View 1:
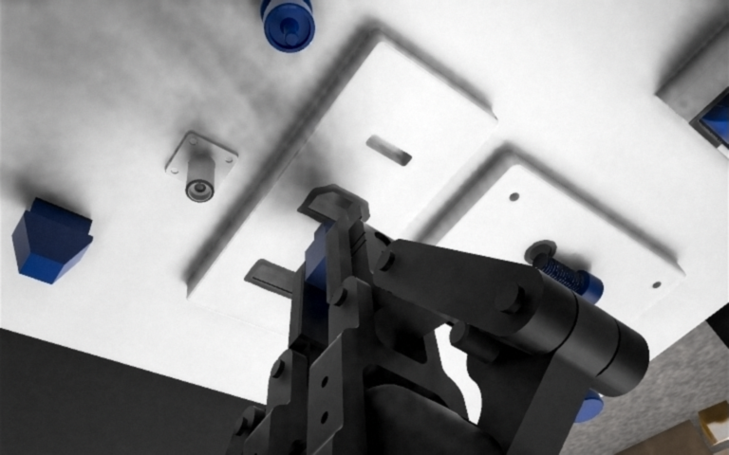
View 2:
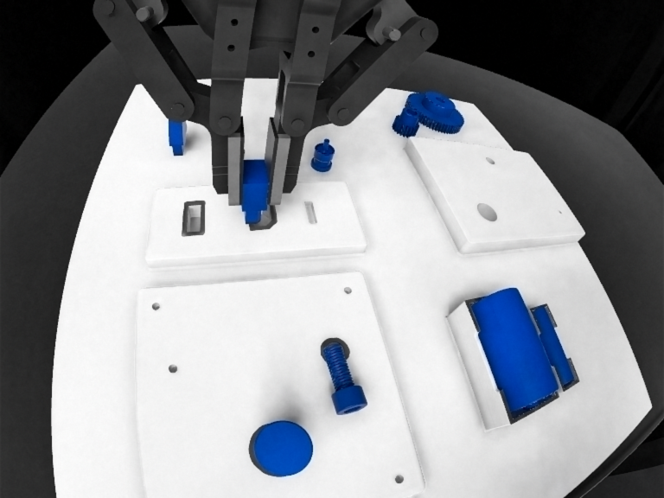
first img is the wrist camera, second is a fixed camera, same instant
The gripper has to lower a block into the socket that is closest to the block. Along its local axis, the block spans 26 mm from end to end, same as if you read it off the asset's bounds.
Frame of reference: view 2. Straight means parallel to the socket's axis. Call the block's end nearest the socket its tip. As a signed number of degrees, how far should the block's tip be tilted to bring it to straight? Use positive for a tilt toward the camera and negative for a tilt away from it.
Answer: -8°
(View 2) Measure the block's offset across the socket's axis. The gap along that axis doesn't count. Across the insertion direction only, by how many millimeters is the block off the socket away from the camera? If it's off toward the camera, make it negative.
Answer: -5.0 mm
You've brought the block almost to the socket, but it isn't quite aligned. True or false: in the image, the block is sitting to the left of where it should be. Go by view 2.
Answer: True
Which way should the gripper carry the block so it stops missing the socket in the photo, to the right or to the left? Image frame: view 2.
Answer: It should carry it to the right.
